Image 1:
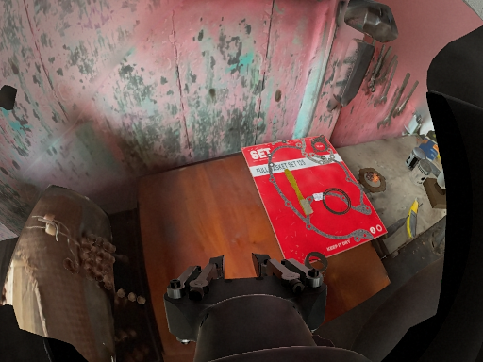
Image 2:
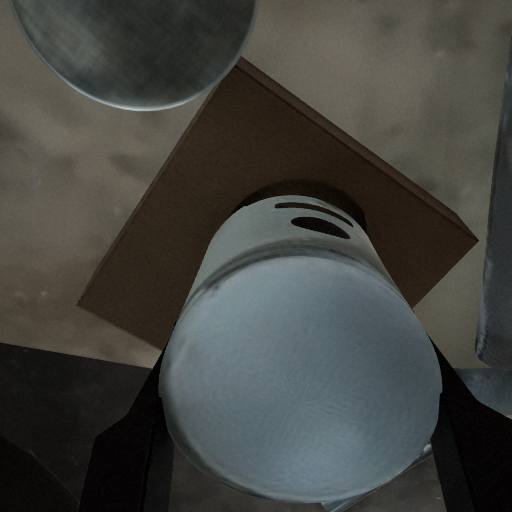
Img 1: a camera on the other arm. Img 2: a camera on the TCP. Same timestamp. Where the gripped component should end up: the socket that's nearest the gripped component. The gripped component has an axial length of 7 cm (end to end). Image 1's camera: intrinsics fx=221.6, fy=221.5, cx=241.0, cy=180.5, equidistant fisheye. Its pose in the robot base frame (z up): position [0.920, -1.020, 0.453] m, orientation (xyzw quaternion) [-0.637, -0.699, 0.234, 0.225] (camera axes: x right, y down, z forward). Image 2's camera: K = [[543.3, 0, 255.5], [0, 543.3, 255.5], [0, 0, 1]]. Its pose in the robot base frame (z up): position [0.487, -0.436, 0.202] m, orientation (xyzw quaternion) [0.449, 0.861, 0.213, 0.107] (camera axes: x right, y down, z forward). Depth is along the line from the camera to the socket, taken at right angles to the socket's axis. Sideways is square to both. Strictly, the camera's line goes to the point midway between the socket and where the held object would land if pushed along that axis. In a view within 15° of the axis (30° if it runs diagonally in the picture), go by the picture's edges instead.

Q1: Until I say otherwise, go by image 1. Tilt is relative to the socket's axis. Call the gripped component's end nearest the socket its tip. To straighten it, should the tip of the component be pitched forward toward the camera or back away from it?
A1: The tip should be pitched forward toward the camera.
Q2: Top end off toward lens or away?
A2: toward
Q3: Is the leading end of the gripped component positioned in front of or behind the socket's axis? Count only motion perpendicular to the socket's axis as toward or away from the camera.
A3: in front
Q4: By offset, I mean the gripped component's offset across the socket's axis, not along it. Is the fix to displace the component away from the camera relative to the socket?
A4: Yes
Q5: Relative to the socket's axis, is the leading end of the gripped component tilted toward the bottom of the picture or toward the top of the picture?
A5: down
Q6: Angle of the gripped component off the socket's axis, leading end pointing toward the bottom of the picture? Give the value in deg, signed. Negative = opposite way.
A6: 8.6
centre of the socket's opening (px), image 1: (439,188)
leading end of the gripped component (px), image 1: (442,183)
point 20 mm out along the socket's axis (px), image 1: (443,184)
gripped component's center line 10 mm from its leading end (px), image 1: (444,181)
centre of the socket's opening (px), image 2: (294,254)
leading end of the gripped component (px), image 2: (287,280)
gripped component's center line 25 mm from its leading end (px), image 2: (290,312)
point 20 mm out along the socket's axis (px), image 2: (298,282)
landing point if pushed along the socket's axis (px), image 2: (283,245)
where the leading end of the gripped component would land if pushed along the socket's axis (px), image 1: (438,188)
